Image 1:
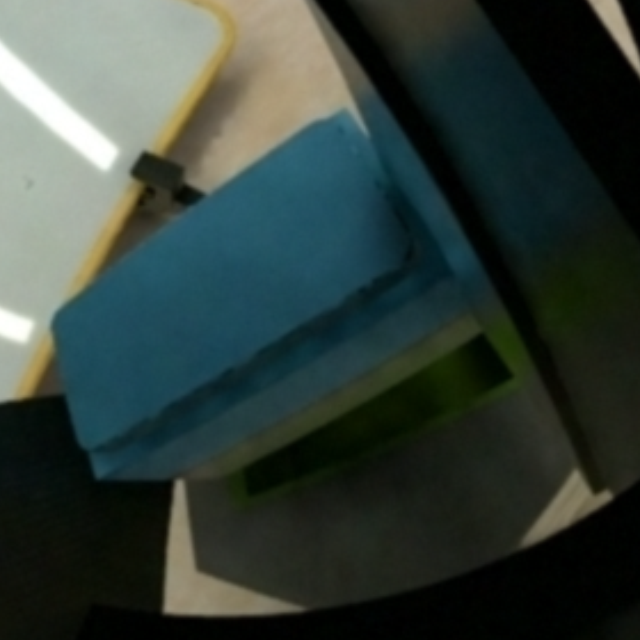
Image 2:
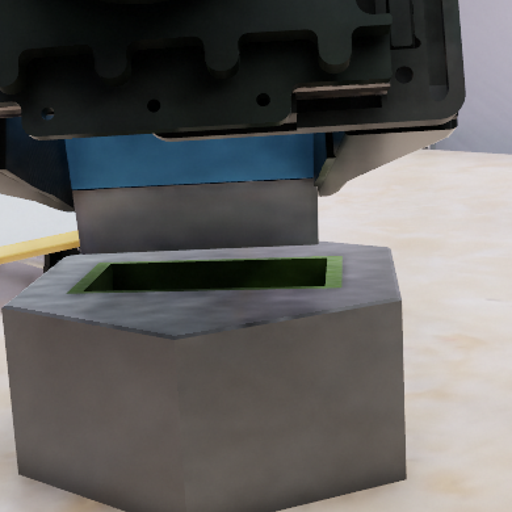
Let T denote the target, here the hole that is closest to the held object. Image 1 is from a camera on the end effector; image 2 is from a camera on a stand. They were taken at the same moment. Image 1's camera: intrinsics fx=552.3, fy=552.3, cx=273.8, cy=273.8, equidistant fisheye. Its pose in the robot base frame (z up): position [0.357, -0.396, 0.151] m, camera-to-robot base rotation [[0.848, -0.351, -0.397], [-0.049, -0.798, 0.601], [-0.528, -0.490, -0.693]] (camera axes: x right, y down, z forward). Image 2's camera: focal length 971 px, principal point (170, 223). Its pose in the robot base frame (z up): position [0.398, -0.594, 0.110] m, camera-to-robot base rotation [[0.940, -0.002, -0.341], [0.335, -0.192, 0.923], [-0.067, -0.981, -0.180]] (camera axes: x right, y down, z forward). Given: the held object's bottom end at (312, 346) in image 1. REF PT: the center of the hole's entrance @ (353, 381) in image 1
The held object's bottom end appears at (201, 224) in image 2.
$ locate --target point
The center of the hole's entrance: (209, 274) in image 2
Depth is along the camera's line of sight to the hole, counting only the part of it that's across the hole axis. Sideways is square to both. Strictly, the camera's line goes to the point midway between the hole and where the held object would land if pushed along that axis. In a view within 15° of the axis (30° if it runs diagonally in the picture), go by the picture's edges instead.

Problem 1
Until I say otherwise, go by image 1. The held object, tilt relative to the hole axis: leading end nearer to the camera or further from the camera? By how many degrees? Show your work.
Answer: Leading end at (312, 346)
30 mm back along its center line: (241, 312)
If it were straight, that would be at (227, 275)
The difference has a component of 29.5 px nearer to the camera
At about 4.07 px/mm, that's 29.5 / 4.07 = 7.2 mm
Its back end leans asin(7.2 / 30) = 14° that way, so its leading end points further from the camera
So: 14 degrees further
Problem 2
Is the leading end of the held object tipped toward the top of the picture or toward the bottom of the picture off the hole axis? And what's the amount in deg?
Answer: 6 degrees up
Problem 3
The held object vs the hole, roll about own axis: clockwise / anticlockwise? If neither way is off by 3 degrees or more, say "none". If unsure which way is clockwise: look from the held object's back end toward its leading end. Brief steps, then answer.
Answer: Across its leading end, its midline runs from (195, 414) to (444, 264)
Matched to the hole, that would run from (192, 405) to (449, 274)
So it's rolled about 4° anticlockwise
So: anticlockwise
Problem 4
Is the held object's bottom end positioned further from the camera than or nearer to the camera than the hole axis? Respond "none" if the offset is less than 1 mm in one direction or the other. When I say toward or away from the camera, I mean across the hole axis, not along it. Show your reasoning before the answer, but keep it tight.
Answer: Image 1: leading end at (312, 346), hole at (353, 381)
Image 2: leading end at (201, 224), hole at (209, 274)
Let g be the gap along the axis, d the offset away from image 1's camera, and s the offset downward in image 1
s ≈ -0.2 mm
In image 1 it looks 11.3 mm out along the axis: 0.54 g + 0.84 d = 11.3
In image 2 it looks 14.1 mm out along the axis: 0.97 g + 0.22 d - 0.08 s = 14.1
Solving: g = 13.4 mm, d = 4.8 mm
So: further
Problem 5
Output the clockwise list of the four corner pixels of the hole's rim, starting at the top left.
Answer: (227, 380), (454, 258), (516, 376), (248, 498)
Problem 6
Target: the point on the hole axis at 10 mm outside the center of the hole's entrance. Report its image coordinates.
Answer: (333, 364)
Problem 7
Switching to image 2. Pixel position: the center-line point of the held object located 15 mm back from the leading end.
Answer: (197, 175)
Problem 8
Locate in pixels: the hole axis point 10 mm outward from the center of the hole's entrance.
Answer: (207, 238)
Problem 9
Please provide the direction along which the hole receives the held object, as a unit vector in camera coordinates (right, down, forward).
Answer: [0.07, 0.98, 0.18]
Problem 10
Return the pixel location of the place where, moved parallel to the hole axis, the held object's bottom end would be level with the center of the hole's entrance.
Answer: (204, 270)
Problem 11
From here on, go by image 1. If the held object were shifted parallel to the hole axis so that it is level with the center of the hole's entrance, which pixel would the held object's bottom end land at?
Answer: (340, 369)
